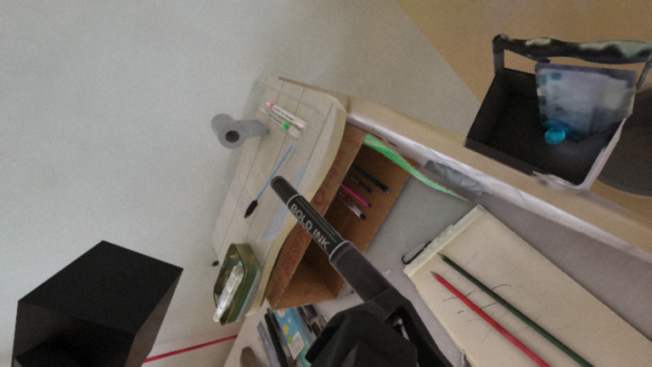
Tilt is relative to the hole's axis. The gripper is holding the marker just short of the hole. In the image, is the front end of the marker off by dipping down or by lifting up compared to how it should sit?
up

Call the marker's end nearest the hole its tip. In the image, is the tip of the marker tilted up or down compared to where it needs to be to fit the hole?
up

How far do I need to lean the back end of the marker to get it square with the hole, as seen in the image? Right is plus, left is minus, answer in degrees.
-6.2°

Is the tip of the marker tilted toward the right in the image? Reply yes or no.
no

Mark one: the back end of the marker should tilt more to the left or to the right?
left

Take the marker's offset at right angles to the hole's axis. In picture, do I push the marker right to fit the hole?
No

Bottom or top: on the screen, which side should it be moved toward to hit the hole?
bottom

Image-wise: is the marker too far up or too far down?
Too far up
